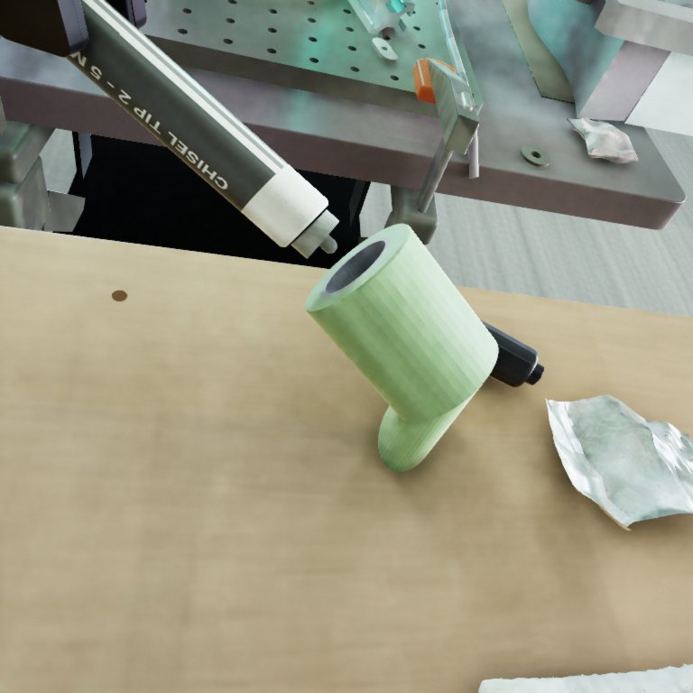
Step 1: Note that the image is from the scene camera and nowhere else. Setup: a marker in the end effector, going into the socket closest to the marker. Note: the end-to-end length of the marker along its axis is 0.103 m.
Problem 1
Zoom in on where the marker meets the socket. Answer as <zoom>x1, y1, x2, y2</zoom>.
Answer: <zoom>60, 30, 450, 420</zoom>
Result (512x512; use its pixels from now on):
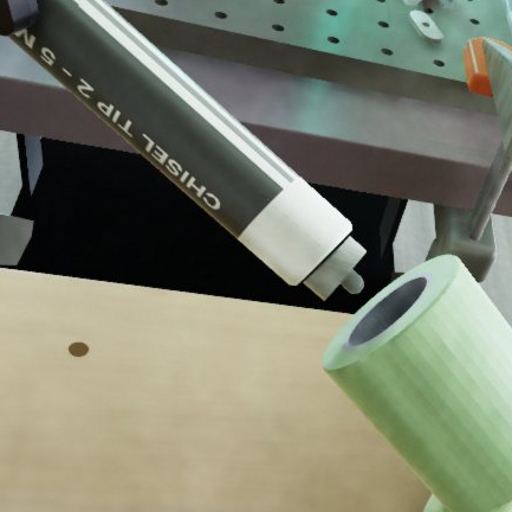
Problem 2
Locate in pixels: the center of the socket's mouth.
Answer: [387, 310]
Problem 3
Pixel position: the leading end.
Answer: [361, 290]
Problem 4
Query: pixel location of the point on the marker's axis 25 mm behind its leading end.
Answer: [265, 203]
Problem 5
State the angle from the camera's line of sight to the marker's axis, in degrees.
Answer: 87
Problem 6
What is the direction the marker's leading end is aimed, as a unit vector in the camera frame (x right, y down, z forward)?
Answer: [0.74, 0.65, 0.17]
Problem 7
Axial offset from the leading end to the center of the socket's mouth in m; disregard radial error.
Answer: 0.0056 m
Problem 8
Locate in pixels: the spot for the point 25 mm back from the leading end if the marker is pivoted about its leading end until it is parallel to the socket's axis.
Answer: [278, 189]
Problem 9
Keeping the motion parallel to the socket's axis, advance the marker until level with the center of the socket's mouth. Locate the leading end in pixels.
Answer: [378, 311]
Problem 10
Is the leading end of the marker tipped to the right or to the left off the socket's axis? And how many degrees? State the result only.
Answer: 9 degrees right
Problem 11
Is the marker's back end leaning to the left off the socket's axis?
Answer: Yes
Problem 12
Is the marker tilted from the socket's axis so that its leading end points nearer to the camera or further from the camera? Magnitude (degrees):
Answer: 9 degrees nearer
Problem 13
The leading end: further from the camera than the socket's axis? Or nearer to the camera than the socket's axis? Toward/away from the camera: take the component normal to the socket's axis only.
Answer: Further
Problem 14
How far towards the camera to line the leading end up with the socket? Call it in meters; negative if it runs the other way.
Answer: 0.0039
